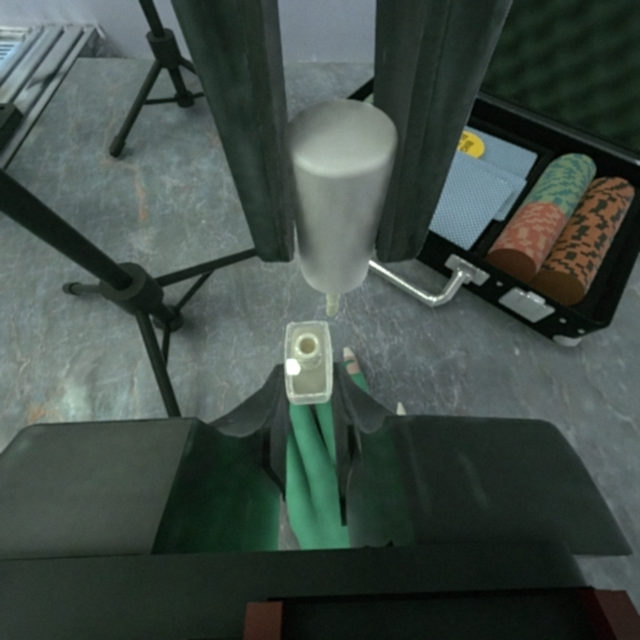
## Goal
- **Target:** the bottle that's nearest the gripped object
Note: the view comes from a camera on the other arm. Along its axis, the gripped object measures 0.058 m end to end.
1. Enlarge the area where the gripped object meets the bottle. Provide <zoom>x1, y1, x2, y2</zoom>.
<zoom>280, 250, 400, 370</zoom>
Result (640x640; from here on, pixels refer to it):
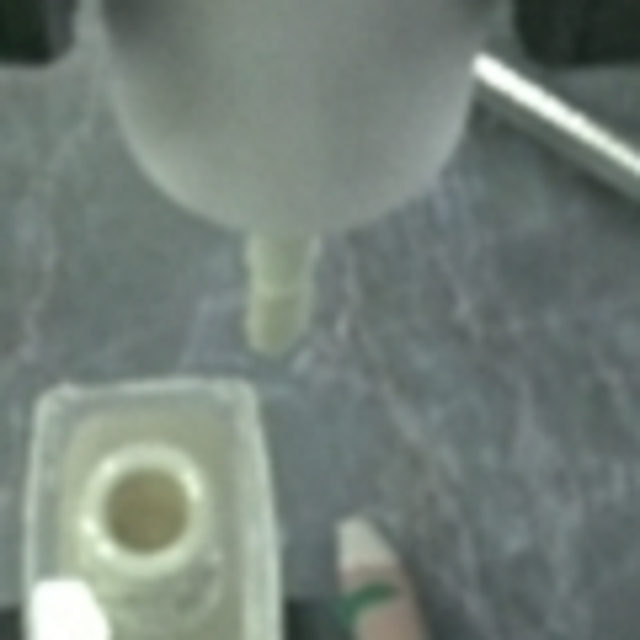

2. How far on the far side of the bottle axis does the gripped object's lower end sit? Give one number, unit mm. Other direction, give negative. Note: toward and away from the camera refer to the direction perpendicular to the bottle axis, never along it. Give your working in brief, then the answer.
Lower end at (278, 339), bottle at (148, 510)
Gap along the axis ≈ 26.8 mm
Pushed straight in, it lands at (262, 484)
Its miss has a component of 26.8 px to the far side
Scale that way ≈ 12.47 px/mm
Offset = 26.8 / 12.47 = 2.1 mm
Answer: +2.1

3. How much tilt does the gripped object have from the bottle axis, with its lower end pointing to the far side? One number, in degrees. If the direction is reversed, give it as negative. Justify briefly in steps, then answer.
If it were straight, the gripped object would be seen about 25° from end-on
It's seen about 25° from end-on
Its top leans 25 - 25 = 0°
Answer: 0

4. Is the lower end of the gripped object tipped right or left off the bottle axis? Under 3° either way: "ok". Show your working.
Lower end at (278, 339)
30 mm back along its center line: (292, 43)
If it were straight, that would be at (312, 43)
The difference has a component of 19.6 px left
At about 23.84 px/mm, that's 19.6 / 23.84 = 0.8 mm
Its top leans asin(0.8 / 30) = 2° that way, so its lower end points right
Answer: ok

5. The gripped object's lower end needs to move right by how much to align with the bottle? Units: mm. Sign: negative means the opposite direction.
-8.7

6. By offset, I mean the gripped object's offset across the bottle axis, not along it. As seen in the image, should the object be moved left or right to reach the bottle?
Left

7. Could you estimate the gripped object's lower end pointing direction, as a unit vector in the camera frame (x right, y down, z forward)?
[0.02, 0.39, 0.92]

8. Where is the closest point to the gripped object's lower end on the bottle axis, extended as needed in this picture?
(133, 371)

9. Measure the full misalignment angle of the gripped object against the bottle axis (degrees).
2
